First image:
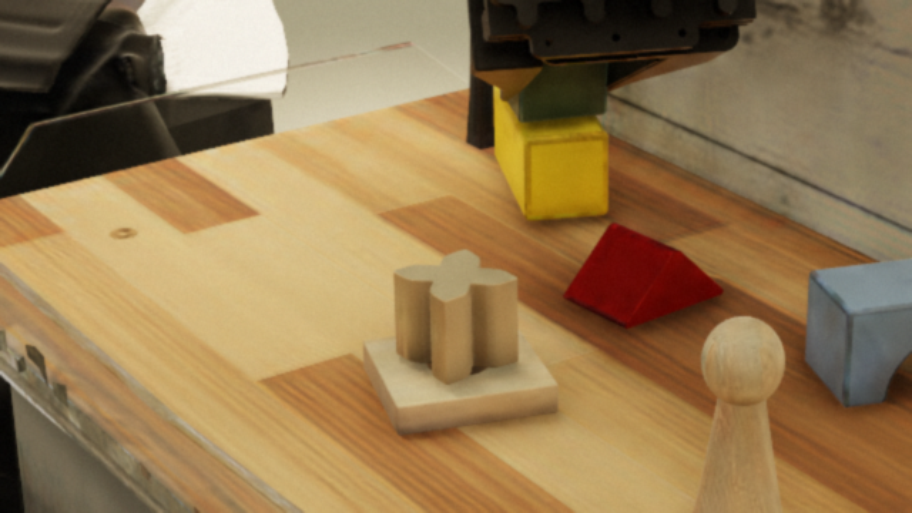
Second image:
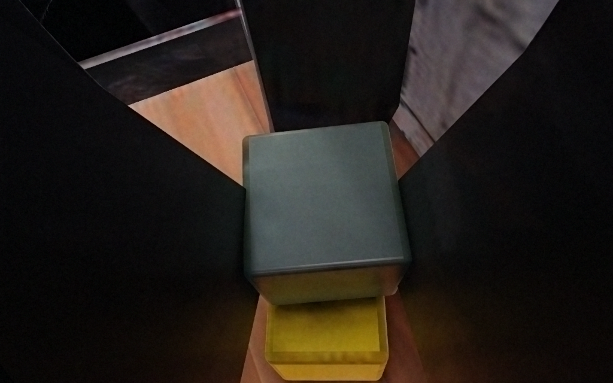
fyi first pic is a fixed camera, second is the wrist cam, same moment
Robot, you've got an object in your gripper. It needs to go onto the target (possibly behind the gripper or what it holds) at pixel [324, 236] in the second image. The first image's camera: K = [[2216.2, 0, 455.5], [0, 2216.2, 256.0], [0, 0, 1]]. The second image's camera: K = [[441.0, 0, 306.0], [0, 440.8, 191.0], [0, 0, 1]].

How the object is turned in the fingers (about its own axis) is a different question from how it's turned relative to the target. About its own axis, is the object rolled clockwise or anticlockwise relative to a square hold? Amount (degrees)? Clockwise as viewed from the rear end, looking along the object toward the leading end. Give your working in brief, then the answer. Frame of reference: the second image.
Across its leading end, its midline runs from [266, 246] to [386, 235]
Square in the fingers, that would run from [266, 244] to [387, 237]
So it's rolled about 2° anticlockwise
Final answer: Anticlockwise, 2 deg
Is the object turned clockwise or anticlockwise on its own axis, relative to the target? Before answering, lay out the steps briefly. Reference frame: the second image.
Across its leading end, its midline runs from [266, 246] to [386, 235]
Matched to the target, that would run from [266, 242] to [387, 239]
So it's rolled about 5° anticlockwise
Final answer: Anticlockwise
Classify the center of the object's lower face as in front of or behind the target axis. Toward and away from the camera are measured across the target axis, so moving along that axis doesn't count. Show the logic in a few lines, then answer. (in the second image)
The second image: leading end at [326, 241], target at [324, 236]
The first image: leading end at [551, 101], target at [548, 104]
Let g be the gap along the axis, d the offset away from the second image's camera, and s the offset to the right in the second image
s ≈ 0.2 mm
In the second image it looks -1.2 mm out along the axis: 0.42 g + 0.91 d = -1.2
In the first image it looks 1.1 mm out along the axis: 0.94 g + 0.32 d + 0.1 s = 1.1
Solving: g = 1.9 mm, d = -2.2 mm
Final answer: In front
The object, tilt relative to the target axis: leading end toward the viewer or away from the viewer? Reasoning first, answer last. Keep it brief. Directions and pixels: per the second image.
If it were straight, the object would be seen about 24° from end-on
It's seen about 18° from end-on
Its rear end leans 24 - 18 = 6° toward the viewer, so its leading end points away from the viewer
Final answer: Away
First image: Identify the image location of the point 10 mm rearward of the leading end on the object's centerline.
[552, 74]
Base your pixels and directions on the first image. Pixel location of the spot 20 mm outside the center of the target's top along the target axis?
[548, 47]
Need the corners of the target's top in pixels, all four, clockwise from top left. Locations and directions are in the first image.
[493, 78], [571, 73], [608, 132], [524, 138]
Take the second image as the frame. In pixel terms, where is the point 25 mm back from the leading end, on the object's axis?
[320, 201]
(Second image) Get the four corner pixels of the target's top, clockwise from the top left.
[276, 143], [372, 139], [389, 360], [263, 360]
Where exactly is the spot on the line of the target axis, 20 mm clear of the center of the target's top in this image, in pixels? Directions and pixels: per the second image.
[319, 197]
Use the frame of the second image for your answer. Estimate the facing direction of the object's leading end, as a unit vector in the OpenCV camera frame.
[0.09, 0.42, 0.91]
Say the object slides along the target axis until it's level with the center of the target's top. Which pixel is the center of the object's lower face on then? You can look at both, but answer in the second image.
[326, 244]
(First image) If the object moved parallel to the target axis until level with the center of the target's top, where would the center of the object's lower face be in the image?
[551, 106]
